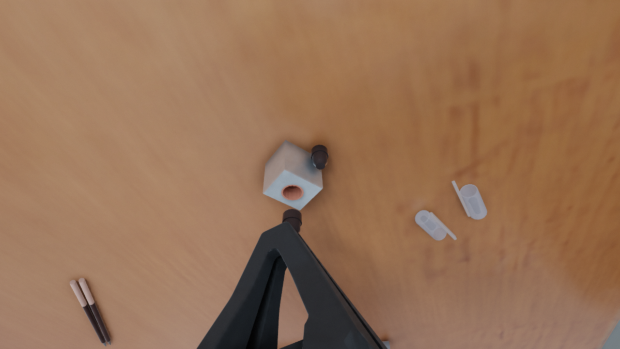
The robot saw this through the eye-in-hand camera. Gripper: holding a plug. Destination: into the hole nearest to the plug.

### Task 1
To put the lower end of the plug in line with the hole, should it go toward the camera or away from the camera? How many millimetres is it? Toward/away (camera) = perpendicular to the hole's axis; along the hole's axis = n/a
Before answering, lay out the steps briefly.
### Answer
Leading end at (292, 213), hole at (292, 192)
Gap along the axis ≈ 16.5 mm
Pushed straight in, it lands at (292, 189)
Its miss has a component of 3.6 px toward the camera
Scale that way ≈ 1.39 px/mm
Offset = 3.6 / 1.39 = 2.6 mm
So: 2.6 mm away

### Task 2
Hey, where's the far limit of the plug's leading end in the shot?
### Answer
(292, 220)

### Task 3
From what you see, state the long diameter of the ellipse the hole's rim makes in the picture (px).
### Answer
19

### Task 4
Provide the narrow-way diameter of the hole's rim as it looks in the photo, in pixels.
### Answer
13

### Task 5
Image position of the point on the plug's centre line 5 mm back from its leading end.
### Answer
(292, 222)

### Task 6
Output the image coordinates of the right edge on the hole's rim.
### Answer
(302, 192)

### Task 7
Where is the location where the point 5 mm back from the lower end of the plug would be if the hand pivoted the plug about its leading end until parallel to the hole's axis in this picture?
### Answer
(292, 222)
